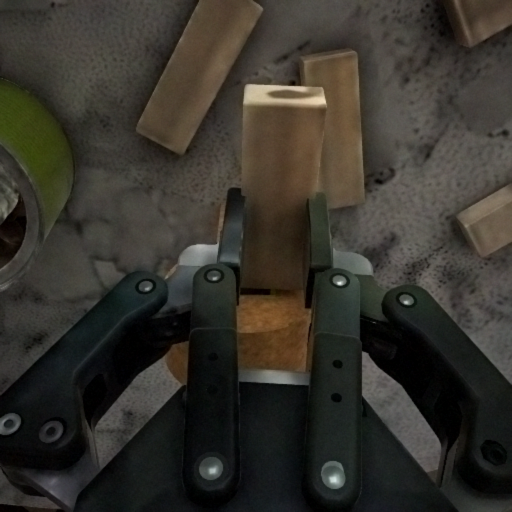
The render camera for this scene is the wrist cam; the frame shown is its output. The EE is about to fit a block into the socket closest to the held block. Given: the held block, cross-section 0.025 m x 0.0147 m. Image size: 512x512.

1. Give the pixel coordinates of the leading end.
(271, 277)

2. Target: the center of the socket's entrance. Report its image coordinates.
(242, 283)

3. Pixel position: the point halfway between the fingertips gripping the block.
(276, 210)

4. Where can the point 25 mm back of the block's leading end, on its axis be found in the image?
(275, 226)

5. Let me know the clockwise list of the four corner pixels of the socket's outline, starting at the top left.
(209, 273), (272, 274), (276, 295), (209, 294)

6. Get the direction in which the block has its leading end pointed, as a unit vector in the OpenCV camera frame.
[-0.04, 0.77, 0.64]

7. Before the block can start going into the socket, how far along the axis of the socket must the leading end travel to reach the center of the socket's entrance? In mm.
4.0 mm

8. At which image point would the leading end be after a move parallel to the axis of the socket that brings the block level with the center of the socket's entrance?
(270, 285)

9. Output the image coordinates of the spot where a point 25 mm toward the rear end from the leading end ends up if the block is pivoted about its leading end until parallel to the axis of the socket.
(276, 220)

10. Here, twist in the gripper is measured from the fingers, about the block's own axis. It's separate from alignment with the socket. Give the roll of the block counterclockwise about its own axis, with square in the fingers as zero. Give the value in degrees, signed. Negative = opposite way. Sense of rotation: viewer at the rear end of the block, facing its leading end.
1

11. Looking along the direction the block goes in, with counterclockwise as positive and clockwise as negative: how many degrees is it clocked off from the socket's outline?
-5°

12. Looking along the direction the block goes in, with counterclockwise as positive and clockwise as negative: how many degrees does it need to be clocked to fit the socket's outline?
5°

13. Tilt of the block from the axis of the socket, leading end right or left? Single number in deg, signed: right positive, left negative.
1

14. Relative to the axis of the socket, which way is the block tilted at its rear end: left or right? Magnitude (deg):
1 deg left

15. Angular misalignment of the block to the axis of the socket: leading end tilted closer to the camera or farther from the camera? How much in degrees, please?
11 deg farther

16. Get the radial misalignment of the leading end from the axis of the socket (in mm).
11.4
